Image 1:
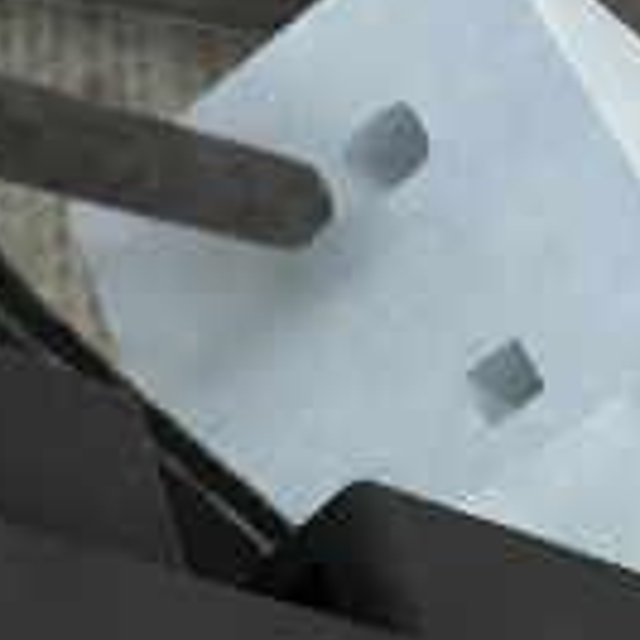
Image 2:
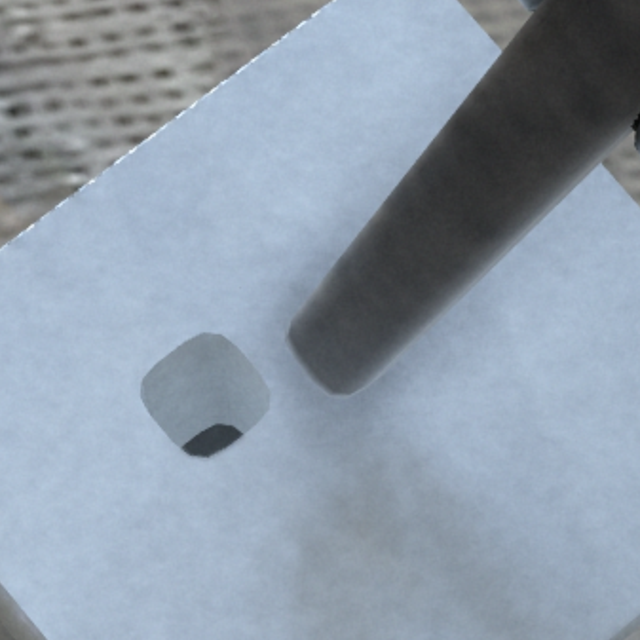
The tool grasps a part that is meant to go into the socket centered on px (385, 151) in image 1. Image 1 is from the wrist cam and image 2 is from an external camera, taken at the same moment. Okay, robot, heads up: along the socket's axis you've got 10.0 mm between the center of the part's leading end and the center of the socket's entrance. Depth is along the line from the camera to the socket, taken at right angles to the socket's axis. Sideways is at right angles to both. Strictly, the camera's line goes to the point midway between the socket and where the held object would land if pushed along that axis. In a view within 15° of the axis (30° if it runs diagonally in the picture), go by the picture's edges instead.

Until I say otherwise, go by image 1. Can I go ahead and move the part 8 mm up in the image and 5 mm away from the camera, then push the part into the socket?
No. Tilt the part's back end 12° up in the image, pivoting on its leading end. Then make that move, and guide it straight in.
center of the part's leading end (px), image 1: (305, 210)
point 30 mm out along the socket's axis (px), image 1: (188, 10)
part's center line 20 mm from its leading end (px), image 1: (144, 166)
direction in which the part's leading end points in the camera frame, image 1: [0.76, 0.19, 0.62]
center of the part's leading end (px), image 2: (339, 345)
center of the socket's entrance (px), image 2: (205, 394)
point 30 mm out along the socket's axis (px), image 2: (184, 260)
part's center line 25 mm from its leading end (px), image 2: (423, 252)
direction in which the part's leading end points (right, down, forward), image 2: [-0.27, 0.13, 0.95]
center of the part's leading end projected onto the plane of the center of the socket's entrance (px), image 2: (338, 385)
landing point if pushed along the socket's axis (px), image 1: (368, 251)
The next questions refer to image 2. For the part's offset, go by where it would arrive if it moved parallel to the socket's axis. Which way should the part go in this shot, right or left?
It should go left.
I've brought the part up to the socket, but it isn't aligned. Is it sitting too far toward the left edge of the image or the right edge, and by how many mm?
The right edge, 10 mm
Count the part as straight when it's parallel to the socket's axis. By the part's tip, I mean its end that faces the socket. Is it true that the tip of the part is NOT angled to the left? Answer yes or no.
no
